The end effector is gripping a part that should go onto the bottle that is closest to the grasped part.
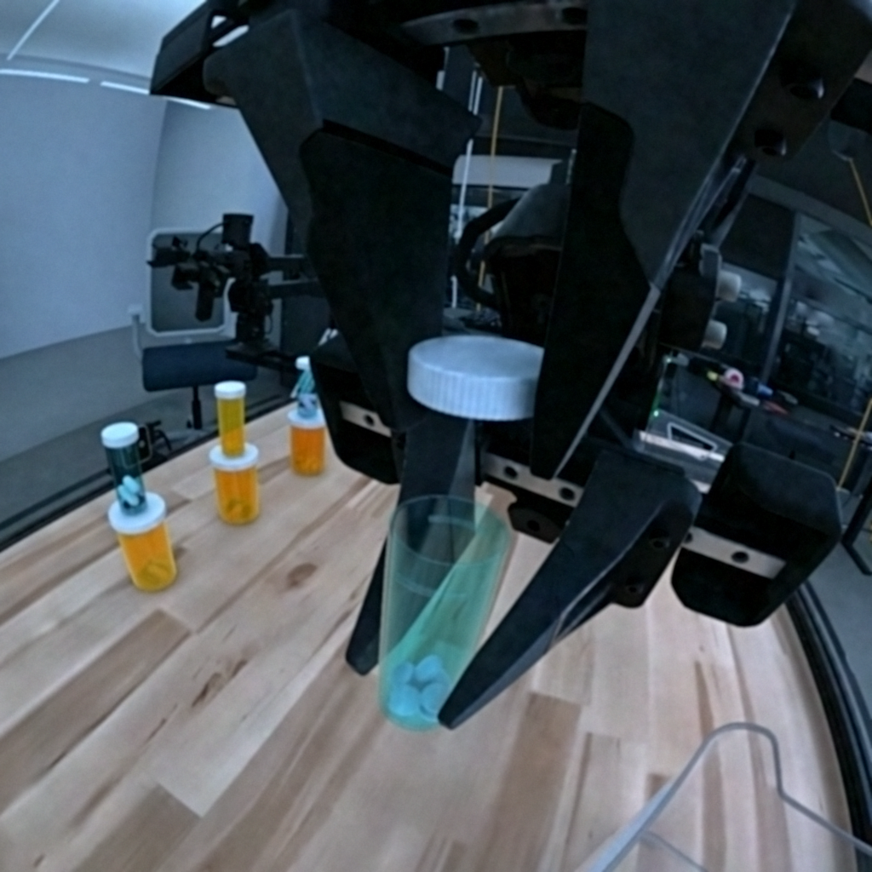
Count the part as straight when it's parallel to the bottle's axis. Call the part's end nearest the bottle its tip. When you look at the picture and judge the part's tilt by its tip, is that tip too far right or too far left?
The tip is too far right.
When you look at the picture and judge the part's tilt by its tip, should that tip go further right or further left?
The tip should go further left.
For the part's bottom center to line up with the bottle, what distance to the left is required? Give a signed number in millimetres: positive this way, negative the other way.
1.3
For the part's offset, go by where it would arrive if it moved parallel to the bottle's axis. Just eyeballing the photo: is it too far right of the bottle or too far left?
It's too far right.
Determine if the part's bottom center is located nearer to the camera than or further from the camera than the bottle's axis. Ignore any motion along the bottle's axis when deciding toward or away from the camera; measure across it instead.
further
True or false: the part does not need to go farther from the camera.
True
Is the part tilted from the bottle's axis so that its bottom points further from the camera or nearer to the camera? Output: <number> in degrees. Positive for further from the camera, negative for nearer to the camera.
4
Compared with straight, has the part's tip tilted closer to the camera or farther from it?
Farther from the camera.
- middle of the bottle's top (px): (450, 525)
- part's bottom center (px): (483, 389)
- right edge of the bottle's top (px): (511, 536)
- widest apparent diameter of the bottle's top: 124 px
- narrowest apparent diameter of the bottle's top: 70 px
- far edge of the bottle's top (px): (456, 495)
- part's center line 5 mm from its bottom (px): (485, 362)
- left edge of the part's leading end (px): (409, 382)
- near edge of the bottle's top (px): (442, 564)
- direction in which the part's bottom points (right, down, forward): [-0.04, 0.89, 0.45]
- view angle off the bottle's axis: 55°
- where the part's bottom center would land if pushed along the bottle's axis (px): (460, 508)
